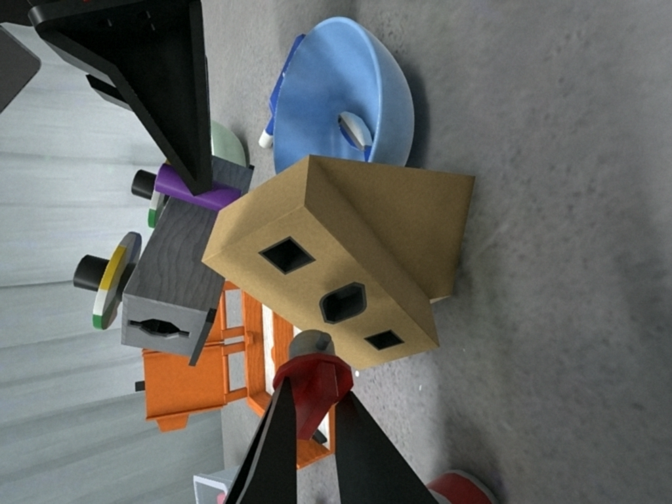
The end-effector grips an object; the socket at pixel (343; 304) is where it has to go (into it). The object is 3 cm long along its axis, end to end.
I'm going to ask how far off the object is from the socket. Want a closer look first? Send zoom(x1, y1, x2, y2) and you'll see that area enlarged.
zoom(180, 210, 440, 470)
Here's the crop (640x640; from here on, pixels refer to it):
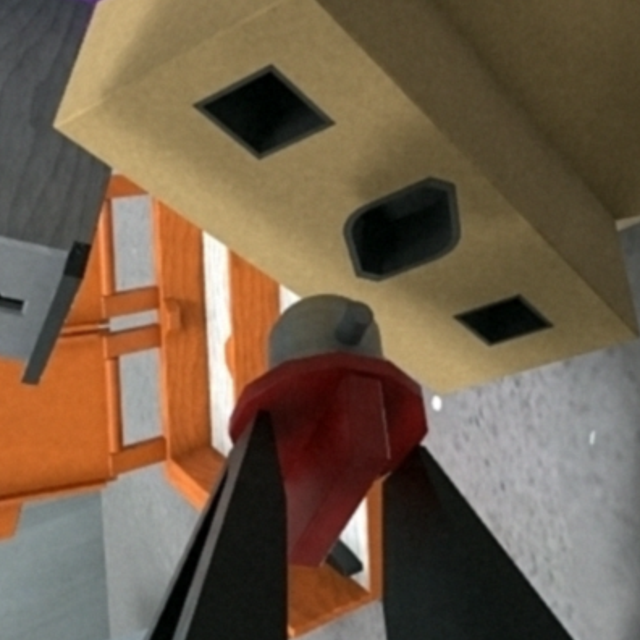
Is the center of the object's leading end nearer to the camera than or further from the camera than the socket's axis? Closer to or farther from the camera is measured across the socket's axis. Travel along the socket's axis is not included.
nearer
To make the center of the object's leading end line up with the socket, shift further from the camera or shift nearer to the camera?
further
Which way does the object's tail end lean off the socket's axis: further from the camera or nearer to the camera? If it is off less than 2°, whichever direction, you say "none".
nearer
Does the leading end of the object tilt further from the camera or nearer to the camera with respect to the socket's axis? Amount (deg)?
further, 13.6°
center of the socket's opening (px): (402, 233)
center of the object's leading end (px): (323, 326)
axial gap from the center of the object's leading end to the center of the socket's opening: 0.0225 m
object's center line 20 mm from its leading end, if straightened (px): (315, 459)
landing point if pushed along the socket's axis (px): (330, 205)
